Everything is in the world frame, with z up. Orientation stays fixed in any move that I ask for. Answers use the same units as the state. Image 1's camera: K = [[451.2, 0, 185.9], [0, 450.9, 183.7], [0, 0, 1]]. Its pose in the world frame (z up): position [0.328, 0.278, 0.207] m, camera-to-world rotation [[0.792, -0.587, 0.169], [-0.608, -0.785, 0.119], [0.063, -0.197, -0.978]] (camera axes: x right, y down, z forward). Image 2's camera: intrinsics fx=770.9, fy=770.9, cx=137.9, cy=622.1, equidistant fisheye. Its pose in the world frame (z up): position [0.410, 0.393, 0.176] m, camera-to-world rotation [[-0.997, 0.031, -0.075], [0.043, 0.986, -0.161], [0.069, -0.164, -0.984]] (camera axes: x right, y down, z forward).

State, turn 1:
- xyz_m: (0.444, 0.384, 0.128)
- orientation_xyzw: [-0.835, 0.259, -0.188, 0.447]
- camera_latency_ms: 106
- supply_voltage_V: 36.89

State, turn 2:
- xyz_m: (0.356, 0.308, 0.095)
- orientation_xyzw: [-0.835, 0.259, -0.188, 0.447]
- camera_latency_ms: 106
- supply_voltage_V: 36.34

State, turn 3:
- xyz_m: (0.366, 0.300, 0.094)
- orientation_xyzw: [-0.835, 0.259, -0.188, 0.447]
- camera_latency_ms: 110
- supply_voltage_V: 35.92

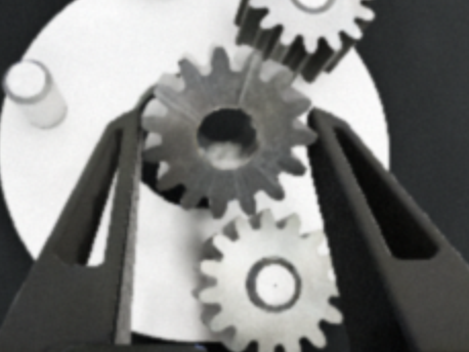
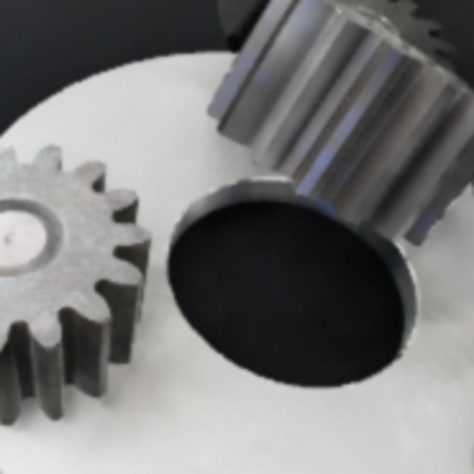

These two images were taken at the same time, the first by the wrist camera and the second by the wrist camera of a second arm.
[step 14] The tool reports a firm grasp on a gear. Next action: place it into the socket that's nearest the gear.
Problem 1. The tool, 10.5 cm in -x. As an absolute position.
(0.261, 0.300, 0.094)

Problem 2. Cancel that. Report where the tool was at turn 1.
(0.444, 0.384, 0.128)
